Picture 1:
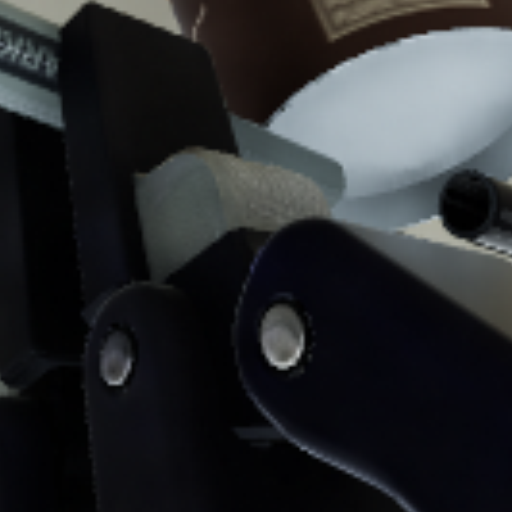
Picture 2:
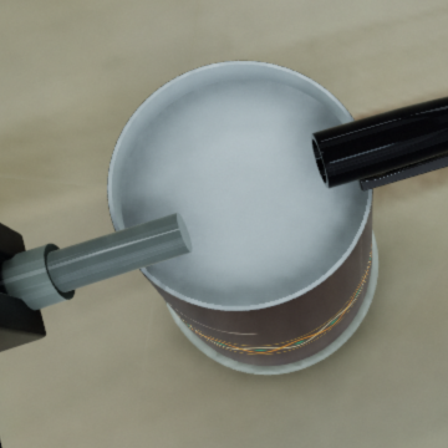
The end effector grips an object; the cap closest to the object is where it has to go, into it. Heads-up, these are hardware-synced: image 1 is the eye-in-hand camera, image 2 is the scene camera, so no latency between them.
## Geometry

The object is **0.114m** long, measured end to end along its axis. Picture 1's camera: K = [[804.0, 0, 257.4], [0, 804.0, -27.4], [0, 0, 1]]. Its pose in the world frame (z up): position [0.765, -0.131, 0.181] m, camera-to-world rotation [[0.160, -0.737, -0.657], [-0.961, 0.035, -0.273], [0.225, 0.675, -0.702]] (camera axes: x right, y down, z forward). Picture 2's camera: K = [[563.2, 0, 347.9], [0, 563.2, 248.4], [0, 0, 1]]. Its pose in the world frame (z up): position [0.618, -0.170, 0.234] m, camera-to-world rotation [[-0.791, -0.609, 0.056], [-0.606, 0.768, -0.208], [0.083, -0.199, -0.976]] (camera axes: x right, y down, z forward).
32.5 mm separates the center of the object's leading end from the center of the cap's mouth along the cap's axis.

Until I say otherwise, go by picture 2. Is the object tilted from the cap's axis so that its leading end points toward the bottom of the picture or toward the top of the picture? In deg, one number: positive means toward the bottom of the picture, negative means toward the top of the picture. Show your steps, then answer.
Leading end at (184, 232)
30 mm back along its center line: (45, 276)
If it were straight, that would be at (41, 275)
The difference has a component of 1.8 px toward the bottom of the picture
At about 4.85 px/mm, that's 1.8 / 4.85 = 0.4 mm
Its back end leans asin(0.4 / 30) = 1° that way, so its leading end points toward the top of the picture
Answer: -1

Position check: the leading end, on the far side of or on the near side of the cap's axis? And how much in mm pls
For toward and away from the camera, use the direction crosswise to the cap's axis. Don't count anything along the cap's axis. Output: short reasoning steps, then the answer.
Picture 2: leading end at (184, 232), cap at (319, 161)
Picture 1: leading end at (324, 185), cap at (466, 203)
Let g be the gap along the axis, d the offset away from picture 2's camera, and s the offset downward in picture 2
s ≈ 6.3 mm
In picture 2 it looks 31.9 mm out along the axis: 0.99 g + 0.13 d = 31.9
In picture 1 it looks 5.5 mm across the axis (down is positive): -0.85 d + 0.52 s = 5.5
Solving: g = 32.6 mm, d = -2.6 mm
Answer: near side, 2.6 mm
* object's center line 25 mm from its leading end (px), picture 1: (210, 138)
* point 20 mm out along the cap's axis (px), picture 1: (400, 177)
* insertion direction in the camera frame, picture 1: [0.71, 0.39, 0.58]
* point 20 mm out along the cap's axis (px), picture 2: (232, 187)
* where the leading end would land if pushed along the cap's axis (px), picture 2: (329, 188)
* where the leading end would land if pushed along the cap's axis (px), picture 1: (439, 225)
